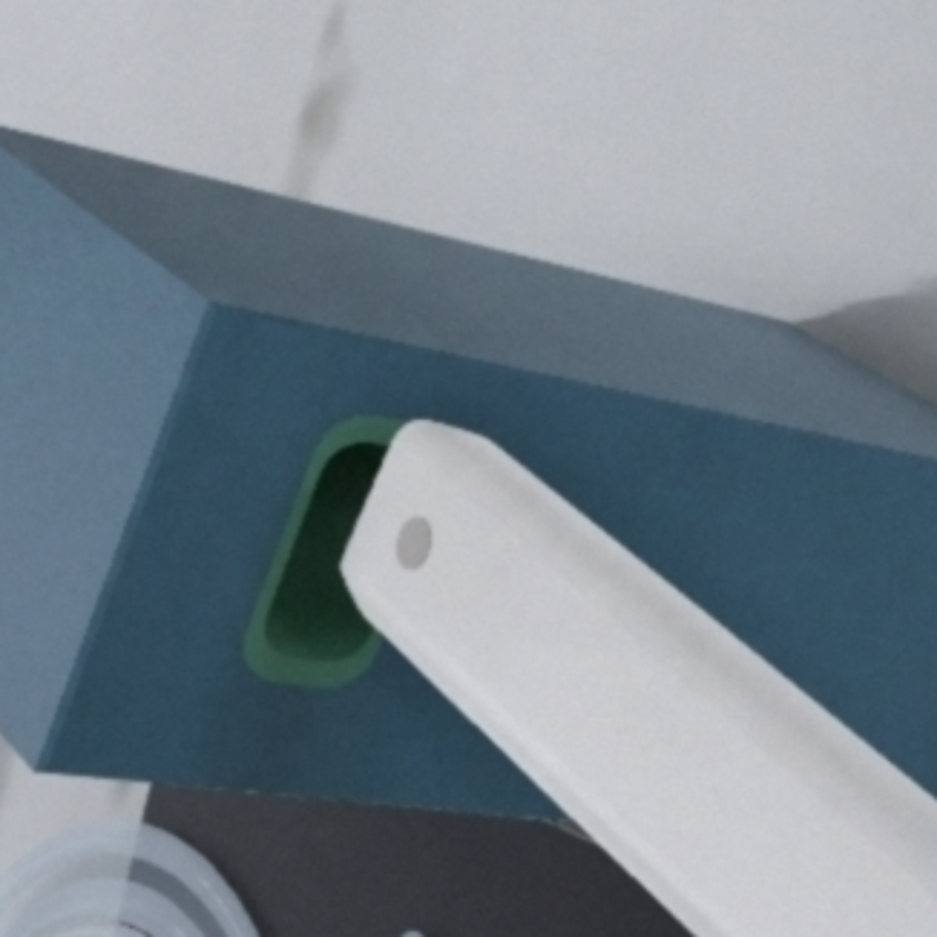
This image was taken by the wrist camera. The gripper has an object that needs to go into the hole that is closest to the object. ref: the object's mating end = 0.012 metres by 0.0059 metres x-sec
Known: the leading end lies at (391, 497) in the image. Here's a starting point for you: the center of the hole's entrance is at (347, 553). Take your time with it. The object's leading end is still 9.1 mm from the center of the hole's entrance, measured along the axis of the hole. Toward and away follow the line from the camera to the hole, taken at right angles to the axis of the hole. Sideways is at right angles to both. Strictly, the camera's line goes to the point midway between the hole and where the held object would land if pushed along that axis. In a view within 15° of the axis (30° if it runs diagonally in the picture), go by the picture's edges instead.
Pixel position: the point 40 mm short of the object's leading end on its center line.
(817, 869)
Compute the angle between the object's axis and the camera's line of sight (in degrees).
41°
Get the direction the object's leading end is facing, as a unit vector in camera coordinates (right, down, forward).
[-0.50, -0.31, 0.81]
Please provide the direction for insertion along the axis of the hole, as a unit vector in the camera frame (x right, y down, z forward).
[-0.53, -0.28, 0.80]
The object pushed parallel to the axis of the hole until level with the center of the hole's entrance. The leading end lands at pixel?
(312, 436)
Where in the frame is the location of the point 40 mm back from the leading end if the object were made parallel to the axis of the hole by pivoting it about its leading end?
(843, 844)
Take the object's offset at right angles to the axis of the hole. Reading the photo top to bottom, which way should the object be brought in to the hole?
Toward the bottom
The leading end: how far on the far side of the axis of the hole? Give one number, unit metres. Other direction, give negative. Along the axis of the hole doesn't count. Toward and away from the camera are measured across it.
-0.008
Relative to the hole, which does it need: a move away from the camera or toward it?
away
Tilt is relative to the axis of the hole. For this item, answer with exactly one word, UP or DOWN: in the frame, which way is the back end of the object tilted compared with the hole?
DOWN
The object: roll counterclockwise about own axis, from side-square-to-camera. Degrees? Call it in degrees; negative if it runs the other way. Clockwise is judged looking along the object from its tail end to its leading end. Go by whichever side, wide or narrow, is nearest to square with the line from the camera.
22
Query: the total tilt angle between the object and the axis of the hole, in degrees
2°
